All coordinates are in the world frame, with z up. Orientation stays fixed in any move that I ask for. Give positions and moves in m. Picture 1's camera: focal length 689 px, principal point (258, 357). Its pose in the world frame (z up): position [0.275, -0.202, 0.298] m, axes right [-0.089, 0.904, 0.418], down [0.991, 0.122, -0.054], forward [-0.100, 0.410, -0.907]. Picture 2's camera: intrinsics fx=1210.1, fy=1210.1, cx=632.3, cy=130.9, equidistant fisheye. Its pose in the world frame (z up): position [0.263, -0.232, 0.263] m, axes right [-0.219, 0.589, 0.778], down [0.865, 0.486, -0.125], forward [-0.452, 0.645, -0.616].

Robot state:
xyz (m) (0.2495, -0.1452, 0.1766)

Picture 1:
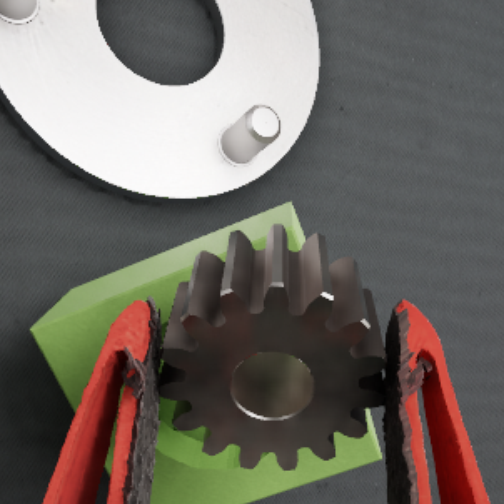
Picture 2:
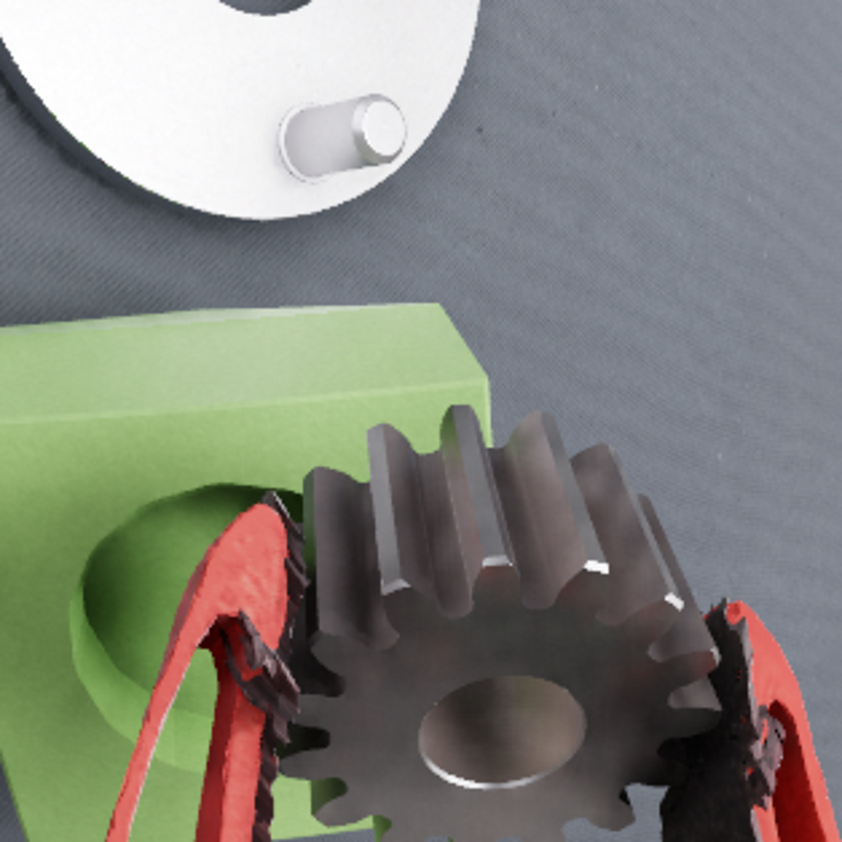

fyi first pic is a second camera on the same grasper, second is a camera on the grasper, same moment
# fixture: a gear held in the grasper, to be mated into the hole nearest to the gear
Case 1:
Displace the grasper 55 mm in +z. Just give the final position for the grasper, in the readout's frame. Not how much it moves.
(0.2495, -0.1452, 0.2316)
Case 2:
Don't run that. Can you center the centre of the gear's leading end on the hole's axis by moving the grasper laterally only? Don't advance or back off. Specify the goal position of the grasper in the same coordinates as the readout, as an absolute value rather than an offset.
(0.2784, -0.1517, 0.1575)
